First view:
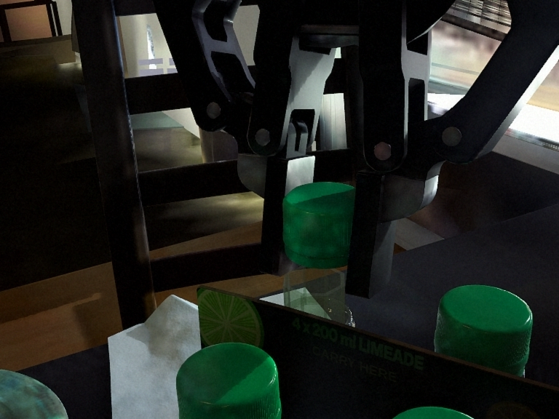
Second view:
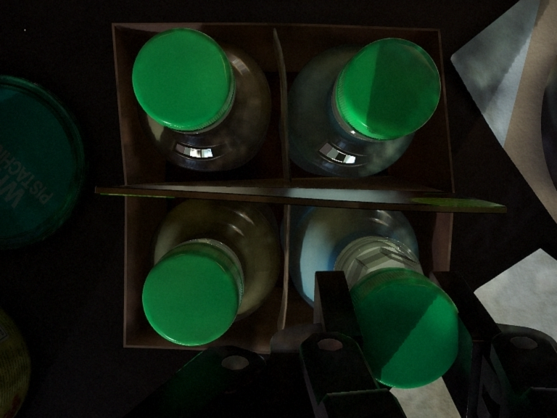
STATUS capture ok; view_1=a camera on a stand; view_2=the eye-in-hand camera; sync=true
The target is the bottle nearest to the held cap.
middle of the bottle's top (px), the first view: [314, 279]
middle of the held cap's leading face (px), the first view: [324, 249]
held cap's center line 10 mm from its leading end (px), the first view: [324, 221]
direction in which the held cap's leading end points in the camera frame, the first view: [0.04, 0.91, 0.42]
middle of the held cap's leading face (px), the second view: [391, 316]
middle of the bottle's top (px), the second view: [391, 293]
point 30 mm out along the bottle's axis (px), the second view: [420, 319]
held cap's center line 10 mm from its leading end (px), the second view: [399, 325]
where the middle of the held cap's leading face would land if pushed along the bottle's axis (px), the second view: [384, 308]
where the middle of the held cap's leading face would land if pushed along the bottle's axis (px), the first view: [324, 274]
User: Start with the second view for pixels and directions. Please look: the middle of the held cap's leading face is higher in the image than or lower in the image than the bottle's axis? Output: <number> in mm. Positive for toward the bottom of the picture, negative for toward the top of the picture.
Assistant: +4.2
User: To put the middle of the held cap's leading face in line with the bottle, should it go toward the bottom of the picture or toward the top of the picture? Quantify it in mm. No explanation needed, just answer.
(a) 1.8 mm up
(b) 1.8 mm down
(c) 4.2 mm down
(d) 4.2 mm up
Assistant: d
